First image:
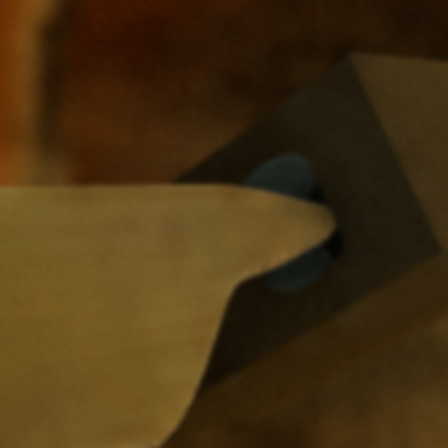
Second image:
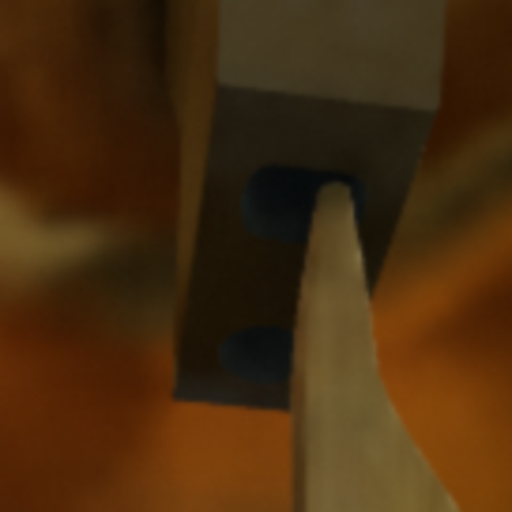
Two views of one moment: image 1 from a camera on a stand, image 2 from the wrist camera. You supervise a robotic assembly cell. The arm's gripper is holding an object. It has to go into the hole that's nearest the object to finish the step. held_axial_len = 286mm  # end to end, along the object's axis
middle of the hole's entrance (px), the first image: (285, 222)
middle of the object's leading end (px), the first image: (316, 227)
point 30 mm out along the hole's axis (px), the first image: (90, 240)
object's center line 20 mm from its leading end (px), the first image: (212, 238)
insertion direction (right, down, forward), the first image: [0.56, -0.01, 0.83]
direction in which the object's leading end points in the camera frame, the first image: [0.48, 0.00, 0.88]
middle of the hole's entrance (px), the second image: (303, 206)
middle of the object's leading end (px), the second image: (332, 195)
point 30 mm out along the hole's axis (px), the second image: (289, 483)
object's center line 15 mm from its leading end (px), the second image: (333, 331)
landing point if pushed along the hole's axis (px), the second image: (333, 182)
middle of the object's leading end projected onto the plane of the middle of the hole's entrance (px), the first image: (323, 226)
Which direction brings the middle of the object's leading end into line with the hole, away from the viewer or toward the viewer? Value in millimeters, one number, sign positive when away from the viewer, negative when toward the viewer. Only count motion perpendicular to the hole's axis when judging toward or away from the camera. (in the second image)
3.8
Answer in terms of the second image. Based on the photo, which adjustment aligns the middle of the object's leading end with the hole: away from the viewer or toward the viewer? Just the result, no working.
away
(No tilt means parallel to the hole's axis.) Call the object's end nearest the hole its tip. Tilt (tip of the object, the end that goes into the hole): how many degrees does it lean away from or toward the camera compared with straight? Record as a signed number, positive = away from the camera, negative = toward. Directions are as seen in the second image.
5°
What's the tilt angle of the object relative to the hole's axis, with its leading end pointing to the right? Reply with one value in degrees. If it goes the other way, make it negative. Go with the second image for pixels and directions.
-3
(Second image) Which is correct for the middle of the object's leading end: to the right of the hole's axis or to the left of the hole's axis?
right
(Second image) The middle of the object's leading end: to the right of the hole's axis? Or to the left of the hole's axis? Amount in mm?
3.3 mm right
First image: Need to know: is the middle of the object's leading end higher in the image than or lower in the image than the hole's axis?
lower
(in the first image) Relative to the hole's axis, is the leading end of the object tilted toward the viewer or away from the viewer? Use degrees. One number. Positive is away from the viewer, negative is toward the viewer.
6
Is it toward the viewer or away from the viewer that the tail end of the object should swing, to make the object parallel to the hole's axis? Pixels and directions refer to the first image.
away
